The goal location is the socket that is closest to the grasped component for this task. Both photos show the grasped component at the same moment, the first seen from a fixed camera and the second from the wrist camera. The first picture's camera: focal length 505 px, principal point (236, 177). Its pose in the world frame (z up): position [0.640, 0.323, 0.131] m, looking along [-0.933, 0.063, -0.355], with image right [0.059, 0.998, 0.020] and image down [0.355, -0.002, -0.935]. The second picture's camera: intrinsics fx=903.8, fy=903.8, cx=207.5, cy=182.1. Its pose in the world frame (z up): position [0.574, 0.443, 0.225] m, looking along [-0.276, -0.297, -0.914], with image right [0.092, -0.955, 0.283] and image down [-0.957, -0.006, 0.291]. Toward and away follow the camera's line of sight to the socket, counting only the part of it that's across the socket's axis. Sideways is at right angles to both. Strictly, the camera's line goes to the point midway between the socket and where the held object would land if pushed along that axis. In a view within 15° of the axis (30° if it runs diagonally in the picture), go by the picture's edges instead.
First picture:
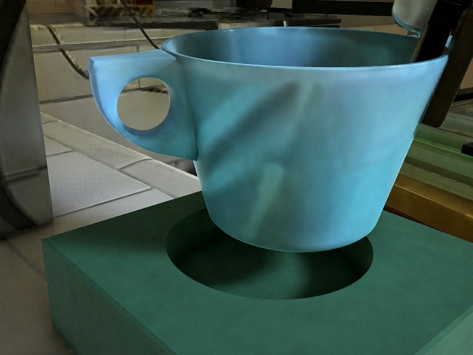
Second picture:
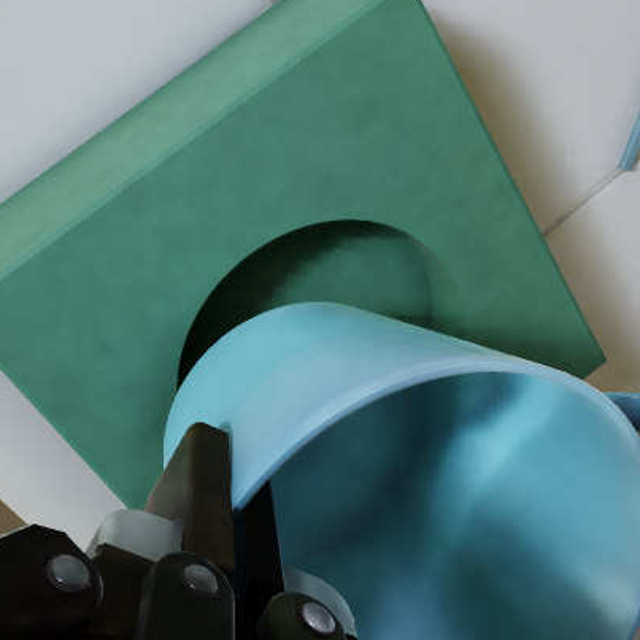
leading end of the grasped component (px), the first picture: (291, 210)
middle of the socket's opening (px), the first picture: (268, 240)
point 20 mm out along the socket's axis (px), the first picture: (270, 191)
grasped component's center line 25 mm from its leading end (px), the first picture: (294, 152)
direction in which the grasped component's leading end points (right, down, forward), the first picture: [-0.01, 0.92, 0.39]
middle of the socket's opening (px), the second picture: (328, 366)
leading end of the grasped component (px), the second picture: (294, 426)
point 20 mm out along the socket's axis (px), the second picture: (363, 408)
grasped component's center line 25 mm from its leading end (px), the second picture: (339, 484)
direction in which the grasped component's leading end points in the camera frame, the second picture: [-0.30, -0.25, 0.92]
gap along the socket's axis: 6.8 mm
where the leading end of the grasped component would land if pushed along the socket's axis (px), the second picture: (284, 412)
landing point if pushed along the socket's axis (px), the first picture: (290, 226)

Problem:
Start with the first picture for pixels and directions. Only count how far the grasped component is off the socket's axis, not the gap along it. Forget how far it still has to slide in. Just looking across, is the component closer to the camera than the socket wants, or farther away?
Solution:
farther away

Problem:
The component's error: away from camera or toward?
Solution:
Away from the camera.

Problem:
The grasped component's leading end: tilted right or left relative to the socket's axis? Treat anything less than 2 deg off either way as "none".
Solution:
none

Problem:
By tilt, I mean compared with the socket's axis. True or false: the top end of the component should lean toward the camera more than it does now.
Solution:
False

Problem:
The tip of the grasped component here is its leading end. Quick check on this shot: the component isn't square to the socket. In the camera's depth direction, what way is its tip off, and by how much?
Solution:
Away from the camera, 2.3°

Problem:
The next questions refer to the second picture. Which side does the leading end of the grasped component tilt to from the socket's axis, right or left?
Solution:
left
